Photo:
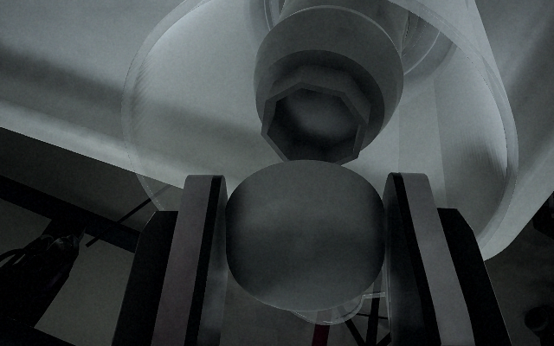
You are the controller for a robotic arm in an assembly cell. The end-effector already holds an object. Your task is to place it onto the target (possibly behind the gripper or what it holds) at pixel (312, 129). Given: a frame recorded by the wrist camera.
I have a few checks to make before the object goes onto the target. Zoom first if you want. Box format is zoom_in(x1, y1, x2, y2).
zoom_in(170, 36, 480, 346)
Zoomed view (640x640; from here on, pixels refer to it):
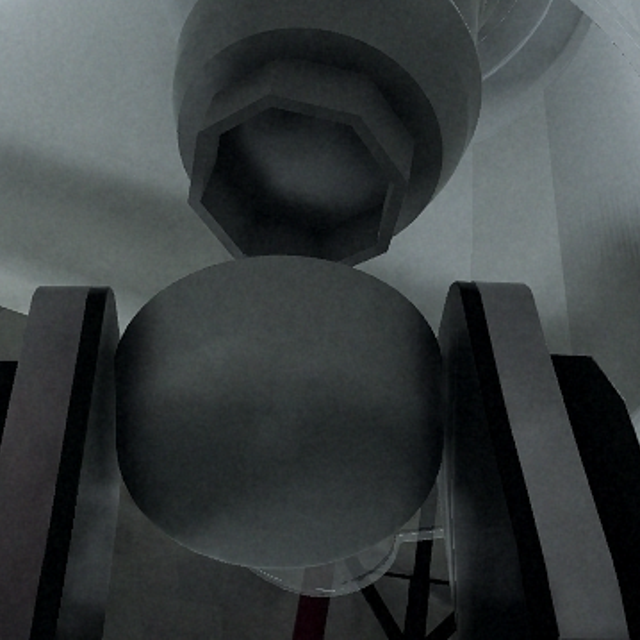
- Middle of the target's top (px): [294, 193]
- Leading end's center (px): [277, 384]
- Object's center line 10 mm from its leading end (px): [279, 465]
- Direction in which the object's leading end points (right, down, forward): [0.02, -0.64, 0.77]
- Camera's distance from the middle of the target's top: 12.2 cm

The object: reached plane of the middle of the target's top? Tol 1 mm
No
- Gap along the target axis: 25.9 mm
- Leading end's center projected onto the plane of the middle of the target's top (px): [318, 221]
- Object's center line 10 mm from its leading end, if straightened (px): [256, 465]
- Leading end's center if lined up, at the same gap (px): [247, 353]

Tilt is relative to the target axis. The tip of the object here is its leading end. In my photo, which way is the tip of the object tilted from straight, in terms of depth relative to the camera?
Away from the camera

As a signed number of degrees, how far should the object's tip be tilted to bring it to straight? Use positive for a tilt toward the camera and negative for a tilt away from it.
+2.8°

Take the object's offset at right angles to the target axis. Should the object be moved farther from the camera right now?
No

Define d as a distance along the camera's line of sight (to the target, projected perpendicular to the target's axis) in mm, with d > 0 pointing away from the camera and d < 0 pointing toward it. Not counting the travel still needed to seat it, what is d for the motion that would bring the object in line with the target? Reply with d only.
-2.9

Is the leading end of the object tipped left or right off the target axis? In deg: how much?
11.2° left
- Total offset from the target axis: 4.5 mm
